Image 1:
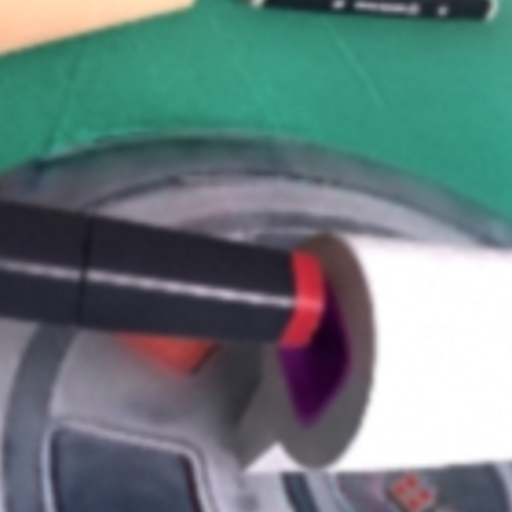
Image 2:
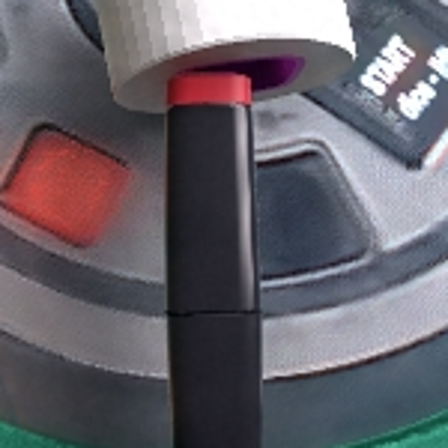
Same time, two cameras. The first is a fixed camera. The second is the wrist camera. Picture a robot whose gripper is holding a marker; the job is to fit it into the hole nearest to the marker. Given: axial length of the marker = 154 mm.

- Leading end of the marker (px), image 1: (313, 301)
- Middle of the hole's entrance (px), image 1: (311, 351)
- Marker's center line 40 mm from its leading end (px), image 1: (61, 267)
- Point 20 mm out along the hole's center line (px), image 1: (195, 345)
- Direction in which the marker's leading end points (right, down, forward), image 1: [0.96, 0.16, 0.22]
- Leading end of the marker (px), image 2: (206, 79)
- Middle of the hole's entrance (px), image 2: (235, 79)
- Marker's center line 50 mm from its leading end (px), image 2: (214, 384)
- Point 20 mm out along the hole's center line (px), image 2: (257, 191)
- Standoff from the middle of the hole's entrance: 1.2 mm
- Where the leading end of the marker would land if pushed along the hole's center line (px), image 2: (205, 72)
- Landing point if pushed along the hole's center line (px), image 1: (319, 301)

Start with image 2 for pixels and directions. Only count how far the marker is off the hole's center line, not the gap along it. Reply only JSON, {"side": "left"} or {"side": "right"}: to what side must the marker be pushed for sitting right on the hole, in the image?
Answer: {"side": "right"}

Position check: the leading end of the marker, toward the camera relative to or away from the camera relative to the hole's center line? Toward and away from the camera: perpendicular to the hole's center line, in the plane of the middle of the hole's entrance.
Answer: Toward

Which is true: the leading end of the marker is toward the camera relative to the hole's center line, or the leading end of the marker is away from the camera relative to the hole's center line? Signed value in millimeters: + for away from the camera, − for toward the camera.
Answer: -6.9

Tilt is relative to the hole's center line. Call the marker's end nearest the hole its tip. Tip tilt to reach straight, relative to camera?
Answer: 4.7° away from the camera.

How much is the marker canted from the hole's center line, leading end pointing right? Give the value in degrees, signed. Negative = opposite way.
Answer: 9.2

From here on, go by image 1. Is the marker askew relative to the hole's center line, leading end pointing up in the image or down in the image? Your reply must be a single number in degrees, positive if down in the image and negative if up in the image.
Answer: 3.0

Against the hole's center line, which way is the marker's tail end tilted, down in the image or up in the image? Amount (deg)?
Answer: Up, 3.0 degrees

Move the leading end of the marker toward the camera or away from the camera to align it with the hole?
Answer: Away
